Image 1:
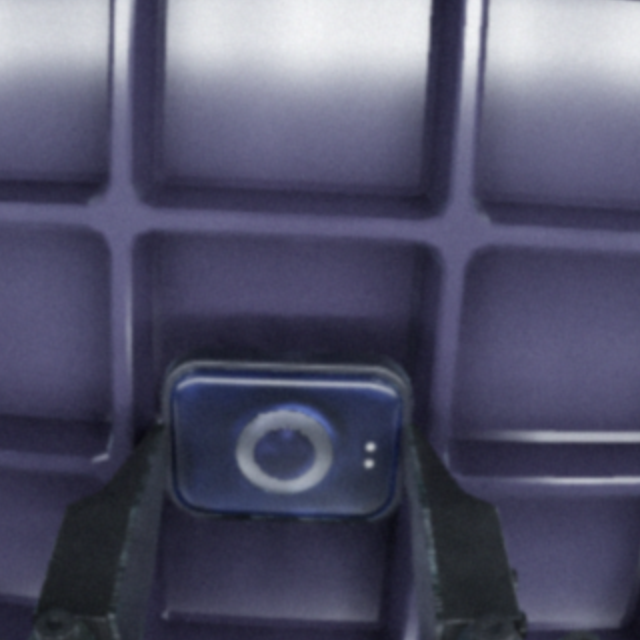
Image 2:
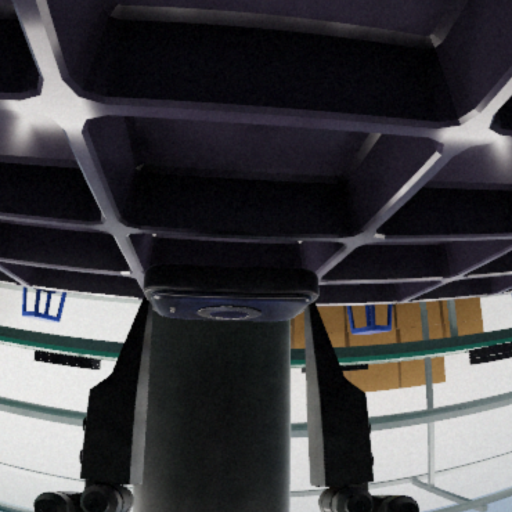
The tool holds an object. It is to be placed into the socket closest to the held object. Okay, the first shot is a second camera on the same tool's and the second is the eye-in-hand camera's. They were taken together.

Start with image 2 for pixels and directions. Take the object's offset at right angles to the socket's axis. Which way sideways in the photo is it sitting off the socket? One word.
left
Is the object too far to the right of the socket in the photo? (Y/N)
N
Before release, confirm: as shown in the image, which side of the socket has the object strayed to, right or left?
Left
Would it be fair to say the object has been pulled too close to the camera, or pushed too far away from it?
pulled
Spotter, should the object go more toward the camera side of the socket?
No
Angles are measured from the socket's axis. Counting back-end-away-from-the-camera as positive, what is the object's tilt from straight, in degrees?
-3 degrees
